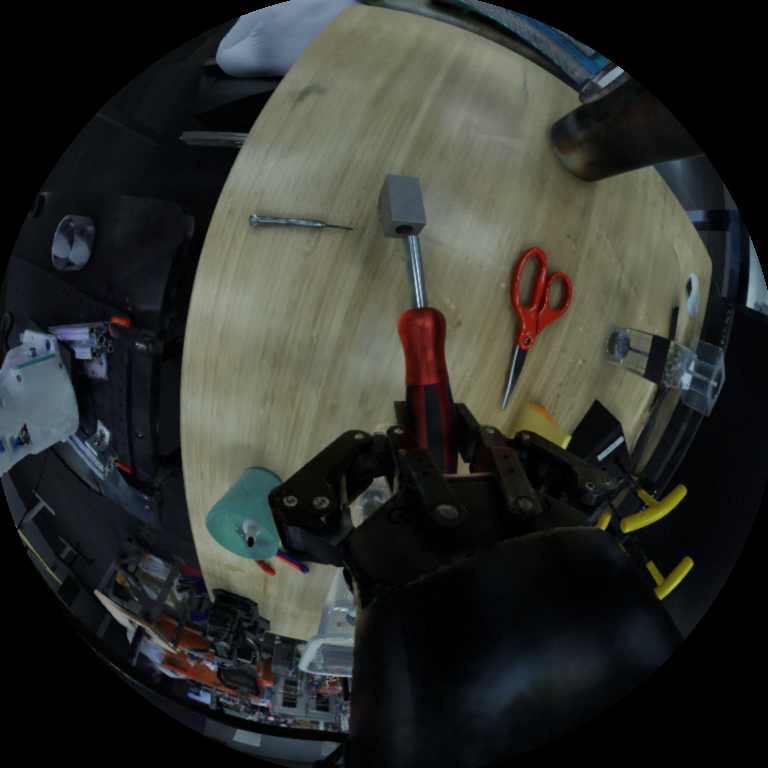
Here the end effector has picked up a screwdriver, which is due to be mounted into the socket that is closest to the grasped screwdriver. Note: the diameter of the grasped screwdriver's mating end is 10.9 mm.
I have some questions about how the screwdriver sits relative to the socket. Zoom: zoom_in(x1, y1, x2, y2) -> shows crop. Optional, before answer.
zoom_in(370, 200, 470, 300)
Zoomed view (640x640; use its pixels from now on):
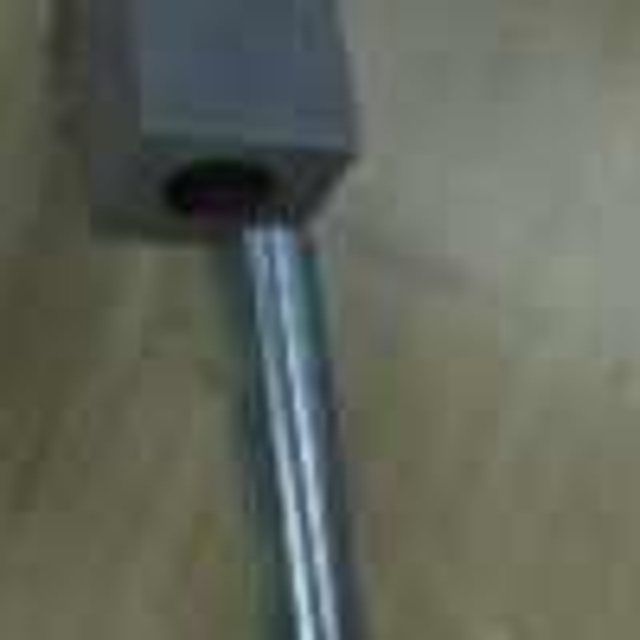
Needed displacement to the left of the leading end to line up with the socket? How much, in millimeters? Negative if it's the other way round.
3
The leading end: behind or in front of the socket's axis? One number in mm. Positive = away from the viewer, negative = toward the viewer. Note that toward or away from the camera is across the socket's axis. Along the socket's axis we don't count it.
7
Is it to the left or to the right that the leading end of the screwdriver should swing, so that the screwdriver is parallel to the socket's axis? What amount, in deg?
Right, 1°
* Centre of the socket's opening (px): (218, 190)
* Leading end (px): (258, 248)
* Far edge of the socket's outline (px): (223, 218)
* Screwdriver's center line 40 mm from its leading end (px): (307, 619)
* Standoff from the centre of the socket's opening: 3 mm
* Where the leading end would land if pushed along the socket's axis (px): (255, 220)
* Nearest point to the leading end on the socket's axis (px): (222, 219)
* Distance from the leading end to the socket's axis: 7 mm
